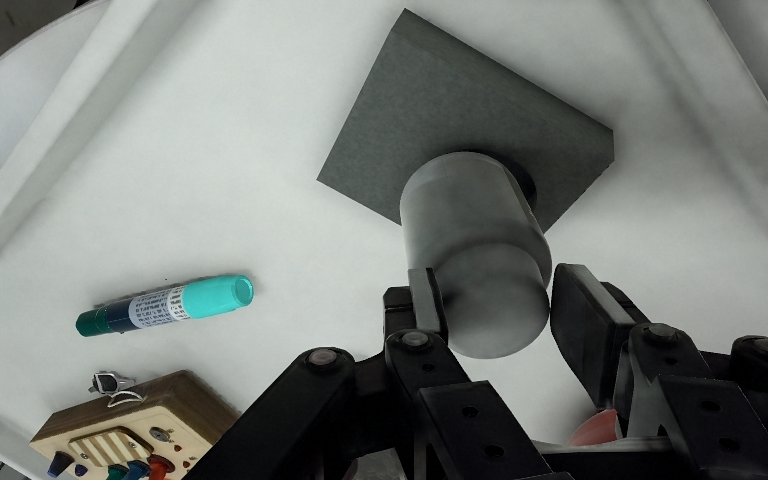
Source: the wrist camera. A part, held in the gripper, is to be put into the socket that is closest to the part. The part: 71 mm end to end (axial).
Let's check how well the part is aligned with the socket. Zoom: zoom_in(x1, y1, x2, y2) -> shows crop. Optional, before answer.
zoom_in(280, 90, 610, 420)
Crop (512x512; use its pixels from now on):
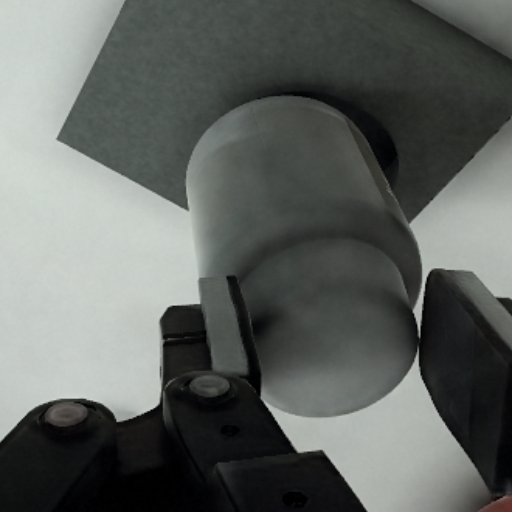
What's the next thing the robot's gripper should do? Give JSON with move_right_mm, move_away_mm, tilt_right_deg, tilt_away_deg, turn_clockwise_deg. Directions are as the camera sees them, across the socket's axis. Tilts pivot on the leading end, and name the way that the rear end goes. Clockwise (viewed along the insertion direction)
{"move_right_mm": 6.1, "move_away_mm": 2.7, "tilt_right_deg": -15, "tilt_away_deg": 14, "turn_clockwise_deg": 0}
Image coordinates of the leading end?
(277, 174)
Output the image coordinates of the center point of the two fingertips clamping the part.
(326, 322)
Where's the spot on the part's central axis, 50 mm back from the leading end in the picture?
(313, 286)
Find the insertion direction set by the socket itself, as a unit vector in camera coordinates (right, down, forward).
[0.25, -0.64, 0.73]
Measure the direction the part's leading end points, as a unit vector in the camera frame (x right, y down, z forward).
[-0.03, -0.49, 0.87]
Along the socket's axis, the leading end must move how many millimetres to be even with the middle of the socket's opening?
10.3 mm
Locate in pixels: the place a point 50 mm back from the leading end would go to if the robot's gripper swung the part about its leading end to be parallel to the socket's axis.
(236, 321)
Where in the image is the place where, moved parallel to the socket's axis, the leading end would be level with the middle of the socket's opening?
(283, 149)
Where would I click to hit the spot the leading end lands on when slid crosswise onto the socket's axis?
(299, 188)
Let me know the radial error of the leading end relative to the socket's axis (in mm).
6.6 mm
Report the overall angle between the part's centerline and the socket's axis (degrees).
20.3°
